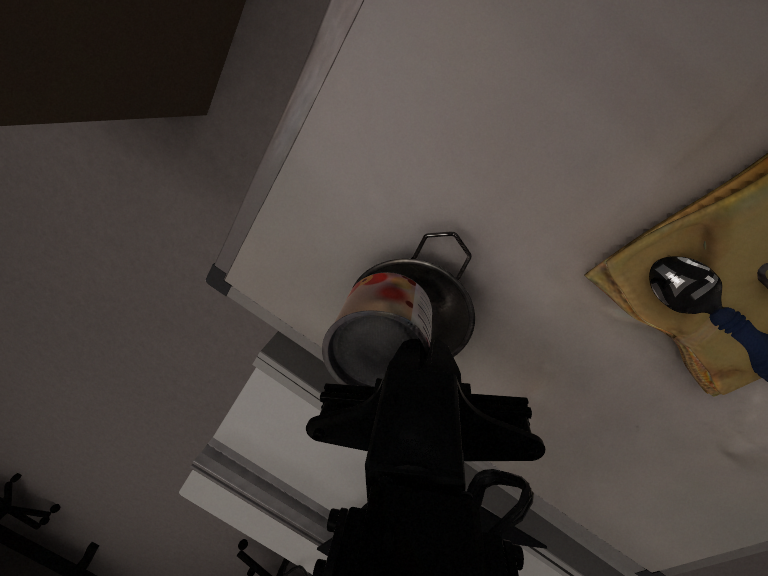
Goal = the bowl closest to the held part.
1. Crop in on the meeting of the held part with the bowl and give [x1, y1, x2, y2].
[210, 130, 500, 420]
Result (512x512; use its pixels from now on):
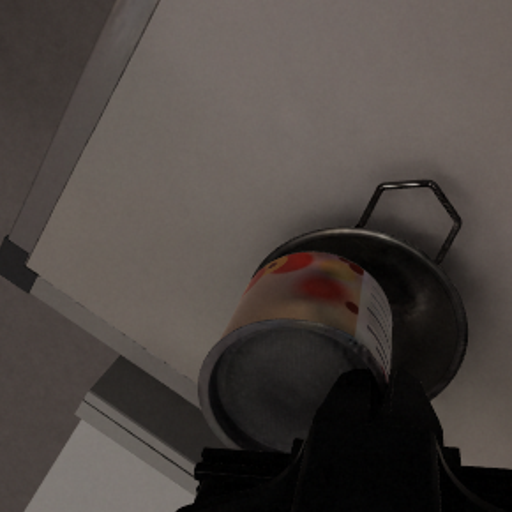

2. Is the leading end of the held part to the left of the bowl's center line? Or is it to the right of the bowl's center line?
left

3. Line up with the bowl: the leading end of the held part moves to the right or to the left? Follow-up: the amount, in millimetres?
right, 16 mm

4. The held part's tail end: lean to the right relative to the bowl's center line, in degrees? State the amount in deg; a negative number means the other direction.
3

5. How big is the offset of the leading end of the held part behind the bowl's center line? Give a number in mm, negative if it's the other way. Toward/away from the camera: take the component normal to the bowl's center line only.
-8

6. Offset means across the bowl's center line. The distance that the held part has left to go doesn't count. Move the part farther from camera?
Yes

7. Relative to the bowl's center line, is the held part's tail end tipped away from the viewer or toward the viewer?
toward
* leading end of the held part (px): (315, 319)
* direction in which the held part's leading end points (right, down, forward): [0.15, -0.46, 0.88]
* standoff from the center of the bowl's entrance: 10 mm
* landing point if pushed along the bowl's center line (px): (320, 307)
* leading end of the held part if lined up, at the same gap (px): (347, 345)
